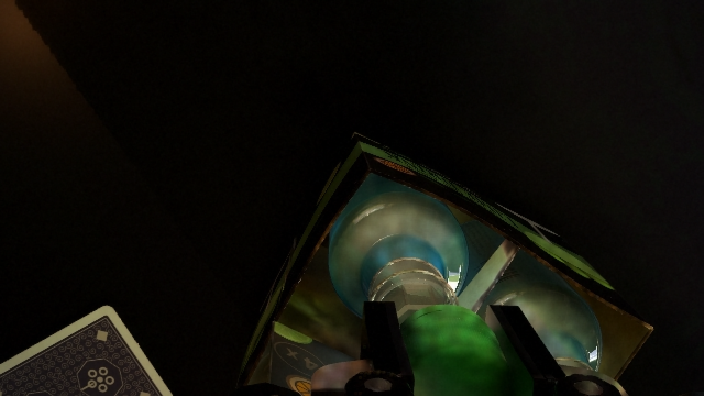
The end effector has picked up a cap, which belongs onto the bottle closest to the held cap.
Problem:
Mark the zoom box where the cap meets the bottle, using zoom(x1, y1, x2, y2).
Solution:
zoom(360, 216, 540, 396)
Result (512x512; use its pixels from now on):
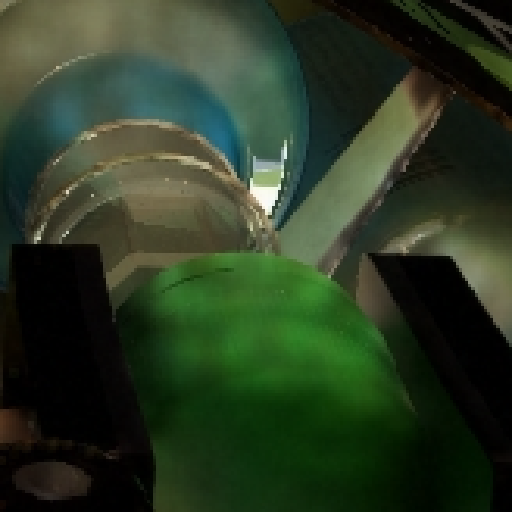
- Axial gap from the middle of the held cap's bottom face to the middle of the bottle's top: 10 mm
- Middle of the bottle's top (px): (172, 356)
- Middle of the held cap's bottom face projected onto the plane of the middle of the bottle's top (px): (217, 339)
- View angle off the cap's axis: 31°
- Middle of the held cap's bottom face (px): (233, 386)
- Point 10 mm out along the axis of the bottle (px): (185, 405)
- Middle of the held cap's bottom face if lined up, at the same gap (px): (185, 404)
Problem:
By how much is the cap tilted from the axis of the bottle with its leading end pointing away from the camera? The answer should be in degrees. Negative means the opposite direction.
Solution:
-5
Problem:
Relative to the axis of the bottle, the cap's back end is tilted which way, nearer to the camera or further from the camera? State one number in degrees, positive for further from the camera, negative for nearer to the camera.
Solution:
5
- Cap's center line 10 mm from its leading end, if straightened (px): (251, 441)
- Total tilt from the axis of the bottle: 5°
